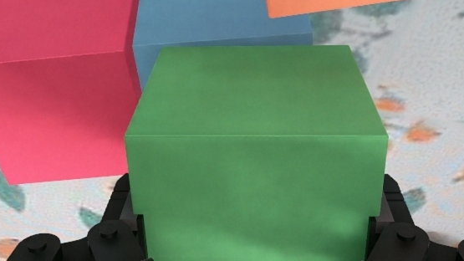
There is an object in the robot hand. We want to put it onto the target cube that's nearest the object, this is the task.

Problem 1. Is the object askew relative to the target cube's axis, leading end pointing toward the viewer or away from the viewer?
away

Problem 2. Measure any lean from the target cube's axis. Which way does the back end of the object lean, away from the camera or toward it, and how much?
Toward the camera, 15 degrees.

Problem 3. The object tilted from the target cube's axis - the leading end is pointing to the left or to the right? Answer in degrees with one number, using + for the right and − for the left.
3

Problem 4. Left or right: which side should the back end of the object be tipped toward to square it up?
Right

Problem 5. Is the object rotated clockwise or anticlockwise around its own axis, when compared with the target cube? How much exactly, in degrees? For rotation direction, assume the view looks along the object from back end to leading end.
clockwise, 2°

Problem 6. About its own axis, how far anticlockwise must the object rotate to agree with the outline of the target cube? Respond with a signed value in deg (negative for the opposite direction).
2

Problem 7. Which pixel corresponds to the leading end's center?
(254, 126)

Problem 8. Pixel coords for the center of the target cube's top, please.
(227, 107)

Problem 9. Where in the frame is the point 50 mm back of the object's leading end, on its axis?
(254, 198)

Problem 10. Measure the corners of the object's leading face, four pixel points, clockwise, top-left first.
(161, 46), (349, 44), (337, 198), (173, 197)

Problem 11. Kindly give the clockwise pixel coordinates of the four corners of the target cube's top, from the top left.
(130, 45), (314, 31), (308, 158), (157, 169)

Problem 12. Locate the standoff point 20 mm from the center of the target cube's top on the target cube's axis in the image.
(229, 140)

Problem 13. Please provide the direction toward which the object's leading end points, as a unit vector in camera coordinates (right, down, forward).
[0.05, -0.45, 0.89]

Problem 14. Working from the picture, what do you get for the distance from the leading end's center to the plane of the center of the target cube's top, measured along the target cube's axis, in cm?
1.33 cm

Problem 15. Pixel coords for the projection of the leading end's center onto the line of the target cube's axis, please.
(229, 128)

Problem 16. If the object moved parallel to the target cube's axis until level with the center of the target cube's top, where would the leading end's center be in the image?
(252, 105)
